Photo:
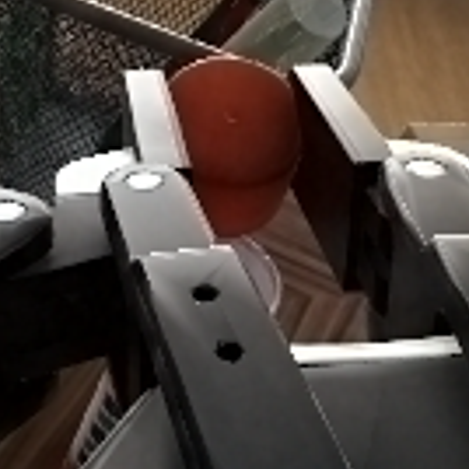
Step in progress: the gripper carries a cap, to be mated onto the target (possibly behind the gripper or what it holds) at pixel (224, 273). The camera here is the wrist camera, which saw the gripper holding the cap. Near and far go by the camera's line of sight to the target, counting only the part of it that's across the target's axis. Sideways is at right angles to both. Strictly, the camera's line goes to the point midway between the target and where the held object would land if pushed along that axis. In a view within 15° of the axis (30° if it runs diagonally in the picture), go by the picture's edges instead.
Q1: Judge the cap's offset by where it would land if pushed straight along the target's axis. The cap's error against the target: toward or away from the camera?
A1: Away
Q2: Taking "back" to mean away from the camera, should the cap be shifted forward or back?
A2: forward
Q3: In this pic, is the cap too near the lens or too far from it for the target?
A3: Too far
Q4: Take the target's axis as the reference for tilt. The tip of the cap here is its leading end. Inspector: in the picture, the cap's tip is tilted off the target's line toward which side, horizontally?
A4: Right
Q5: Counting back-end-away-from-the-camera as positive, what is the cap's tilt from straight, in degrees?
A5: -17.9 degrees
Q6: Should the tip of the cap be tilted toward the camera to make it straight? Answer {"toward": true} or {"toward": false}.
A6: {"toward": true}
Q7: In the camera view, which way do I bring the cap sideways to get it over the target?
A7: To the right
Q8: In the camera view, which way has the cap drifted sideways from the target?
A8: To the left
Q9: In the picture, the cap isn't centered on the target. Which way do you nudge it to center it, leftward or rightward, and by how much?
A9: Rightward, 10 mm
